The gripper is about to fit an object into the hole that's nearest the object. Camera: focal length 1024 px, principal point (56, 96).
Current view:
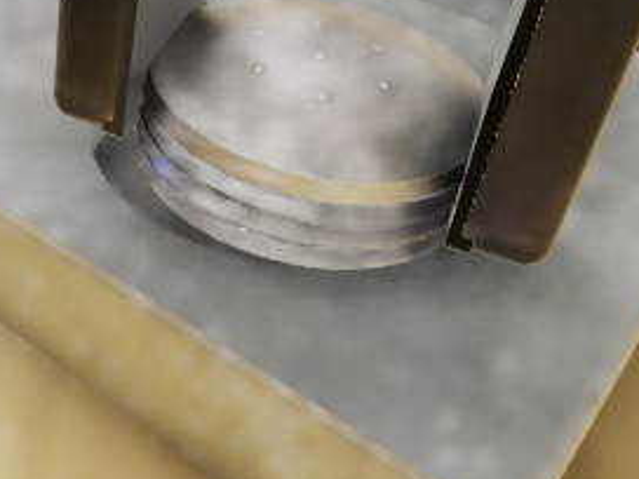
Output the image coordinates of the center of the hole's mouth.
(268, 138)

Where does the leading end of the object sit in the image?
(298, 154)

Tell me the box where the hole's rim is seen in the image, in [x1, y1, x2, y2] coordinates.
[89, 45, 454, 263]

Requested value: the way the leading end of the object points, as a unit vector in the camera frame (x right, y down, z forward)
[-0.05, 0.83, 0.56]

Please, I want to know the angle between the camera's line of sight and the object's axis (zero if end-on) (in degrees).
55

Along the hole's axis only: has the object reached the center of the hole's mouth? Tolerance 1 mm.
no

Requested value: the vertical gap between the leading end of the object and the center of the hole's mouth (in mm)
4

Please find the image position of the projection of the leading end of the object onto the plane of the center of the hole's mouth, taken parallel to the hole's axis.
(291, 187)

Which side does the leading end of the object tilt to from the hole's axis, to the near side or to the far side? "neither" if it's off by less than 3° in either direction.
neither

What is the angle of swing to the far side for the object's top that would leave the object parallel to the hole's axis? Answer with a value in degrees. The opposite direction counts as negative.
-1

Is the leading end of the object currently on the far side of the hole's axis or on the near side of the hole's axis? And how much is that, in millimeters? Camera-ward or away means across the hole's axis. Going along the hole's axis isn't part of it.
7 mm to the near side

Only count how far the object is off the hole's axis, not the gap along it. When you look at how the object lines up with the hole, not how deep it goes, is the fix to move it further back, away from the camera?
Yes

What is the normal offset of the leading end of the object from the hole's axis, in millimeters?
8
